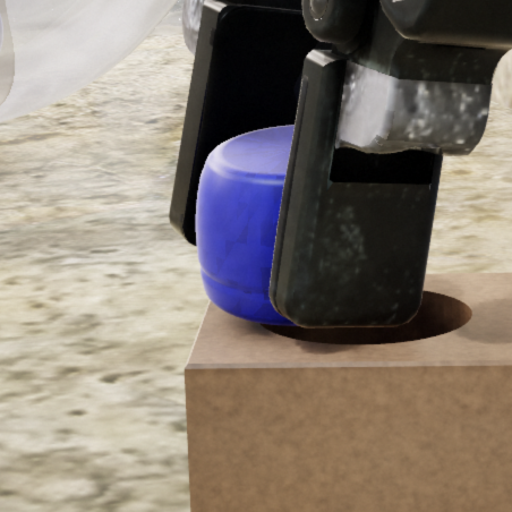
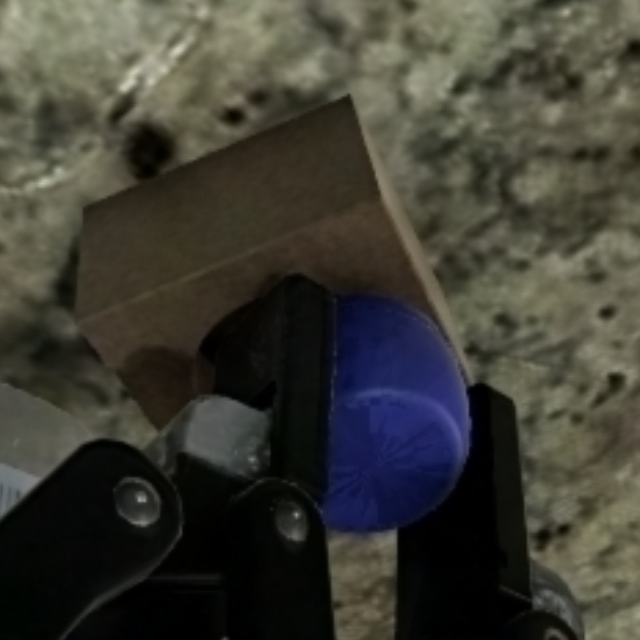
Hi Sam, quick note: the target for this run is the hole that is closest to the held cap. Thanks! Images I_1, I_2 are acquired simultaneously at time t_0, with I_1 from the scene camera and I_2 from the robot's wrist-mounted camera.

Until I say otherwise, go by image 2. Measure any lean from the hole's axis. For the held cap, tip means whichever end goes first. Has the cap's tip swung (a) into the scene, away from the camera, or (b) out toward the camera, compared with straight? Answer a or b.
a
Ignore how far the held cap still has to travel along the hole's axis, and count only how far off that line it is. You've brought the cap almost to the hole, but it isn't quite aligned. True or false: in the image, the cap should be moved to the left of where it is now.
True
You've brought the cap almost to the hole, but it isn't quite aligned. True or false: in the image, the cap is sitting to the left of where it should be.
False
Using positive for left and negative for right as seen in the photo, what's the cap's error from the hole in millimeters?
-9.4 mm
